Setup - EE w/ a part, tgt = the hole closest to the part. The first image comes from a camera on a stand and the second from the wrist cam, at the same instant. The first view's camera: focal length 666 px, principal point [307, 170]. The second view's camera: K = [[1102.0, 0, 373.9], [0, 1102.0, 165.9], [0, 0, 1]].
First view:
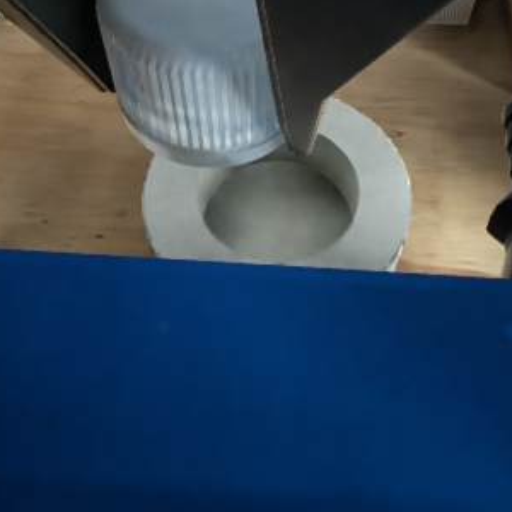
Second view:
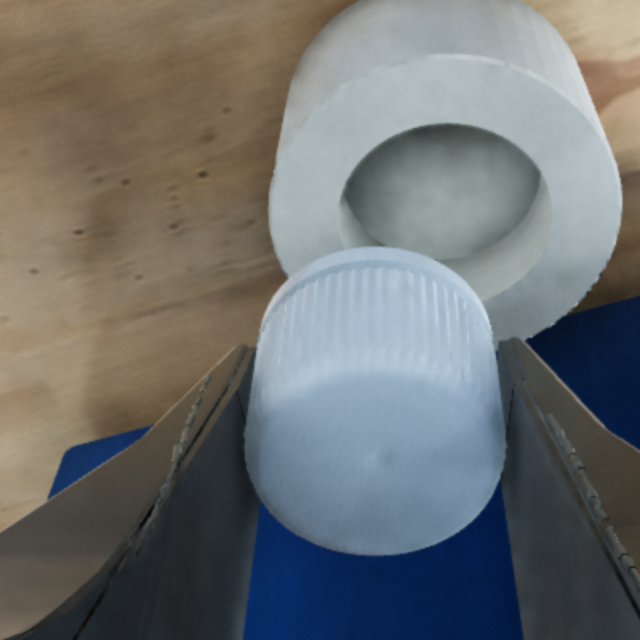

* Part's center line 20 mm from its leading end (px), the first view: [206, 2]
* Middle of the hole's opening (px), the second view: [444, 219]
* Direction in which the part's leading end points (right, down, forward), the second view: [0.01, -0.45, 0.89]
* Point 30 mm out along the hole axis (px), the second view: [455, 334]
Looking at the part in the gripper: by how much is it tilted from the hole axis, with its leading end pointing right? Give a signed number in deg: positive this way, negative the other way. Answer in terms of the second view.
0
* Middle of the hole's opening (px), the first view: [278, 188]
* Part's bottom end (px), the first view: [215, 92]
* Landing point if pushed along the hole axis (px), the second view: [377, 235]
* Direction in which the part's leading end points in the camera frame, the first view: [-0.05, 0.57, 0.82]
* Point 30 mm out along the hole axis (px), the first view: [279, 94]
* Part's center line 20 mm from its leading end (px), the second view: [374, 445]
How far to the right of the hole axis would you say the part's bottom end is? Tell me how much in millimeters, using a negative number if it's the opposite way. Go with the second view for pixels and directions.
-10.8
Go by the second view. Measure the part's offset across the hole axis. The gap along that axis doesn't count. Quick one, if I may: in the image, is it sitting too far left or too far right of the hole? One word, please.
left
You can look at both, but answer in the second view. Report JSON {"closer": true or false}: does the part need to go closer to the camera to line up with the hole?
{"closer": true}
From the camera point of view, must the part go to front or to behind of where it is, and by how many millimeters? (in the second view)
To front, 2.5 mm
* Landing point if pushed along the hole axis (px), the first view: [225, 182]
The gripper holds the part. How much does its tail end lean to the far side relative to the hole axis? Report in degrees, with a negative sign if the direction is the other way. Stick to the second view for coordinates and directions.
-1
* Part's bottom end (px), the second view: [375, 346]
